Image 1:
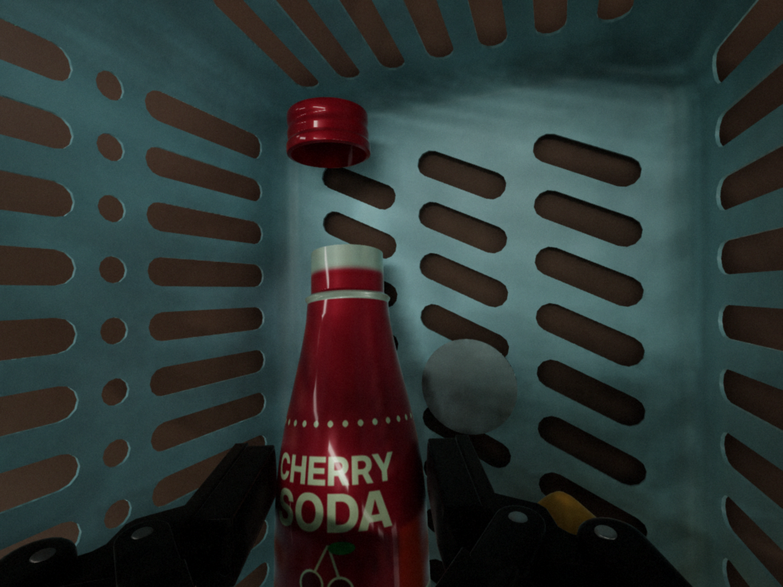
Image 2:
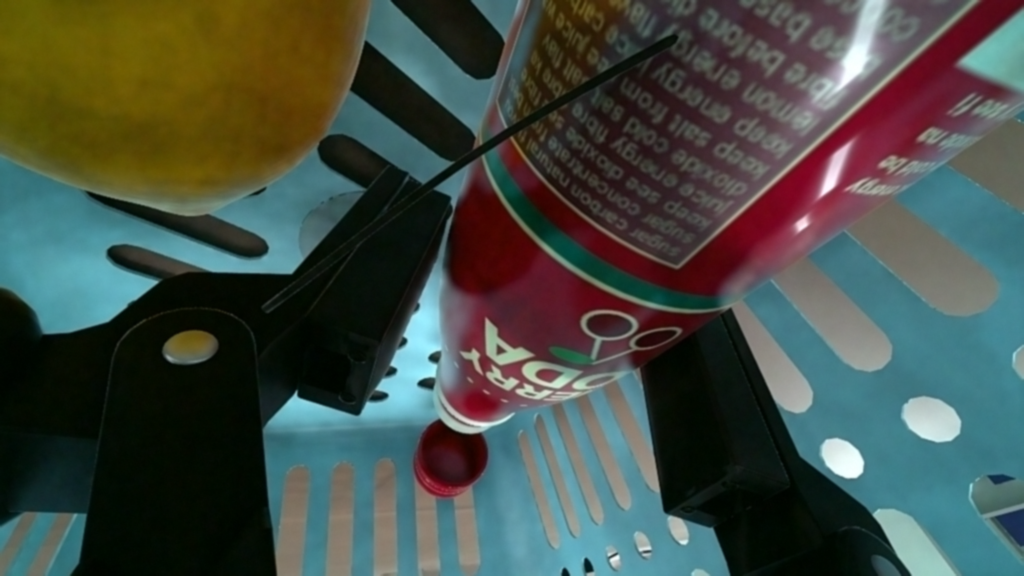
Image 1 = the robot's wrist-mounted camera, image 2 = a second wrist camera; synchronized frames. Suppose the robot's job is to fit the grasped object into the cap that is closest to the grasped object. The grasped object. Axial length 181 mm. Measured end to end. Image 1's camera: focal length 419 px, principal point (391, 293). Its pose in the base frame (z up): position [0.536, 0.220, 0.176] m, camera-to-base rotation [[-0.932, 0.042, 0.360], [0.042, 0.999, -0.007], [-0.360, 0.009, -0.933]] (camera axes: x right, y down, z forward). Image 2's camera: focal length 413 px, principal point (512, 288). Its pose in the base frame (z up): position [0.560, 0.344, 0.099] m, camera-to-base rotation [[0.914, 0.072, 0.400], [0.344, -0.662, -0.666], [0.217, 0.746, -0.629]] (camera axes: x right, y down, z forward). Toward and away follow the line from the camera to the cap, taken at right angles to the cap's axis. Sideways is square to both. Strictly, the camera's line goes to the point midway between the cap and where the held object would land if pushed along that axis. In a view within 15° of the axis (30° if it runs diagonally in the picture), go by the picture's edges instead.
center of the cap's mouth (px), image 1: (329, 156)
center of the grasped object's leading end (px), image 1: (347, 254)
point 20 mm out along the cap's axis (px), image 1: (331, 206)
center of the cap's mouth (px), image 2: (454, 449)
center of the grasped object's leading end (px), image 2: (469, 395)
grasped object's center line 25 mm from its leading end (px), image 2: (486, 372)
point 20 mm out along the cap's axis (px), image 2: (466, 430)
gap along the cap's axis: 39 mm
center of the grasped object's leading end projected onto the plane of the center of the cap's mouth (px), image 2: (446, 437)
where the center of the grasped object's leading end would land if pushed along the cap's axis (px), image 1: (343, 159)
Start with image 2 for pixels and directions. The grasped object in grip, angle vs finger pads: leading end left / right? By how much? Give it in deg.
0 deg
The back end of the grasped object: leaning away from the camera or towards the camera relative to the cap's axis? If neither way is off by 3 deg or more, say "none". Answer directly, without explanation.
towards
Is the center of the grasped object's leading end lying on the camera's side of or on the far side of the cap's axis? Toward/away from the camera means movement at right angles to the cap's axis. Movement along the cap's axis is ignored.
far side
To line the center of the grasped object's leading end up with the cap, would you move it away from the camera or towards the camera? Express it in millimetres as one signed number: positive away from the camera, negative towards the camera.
-3
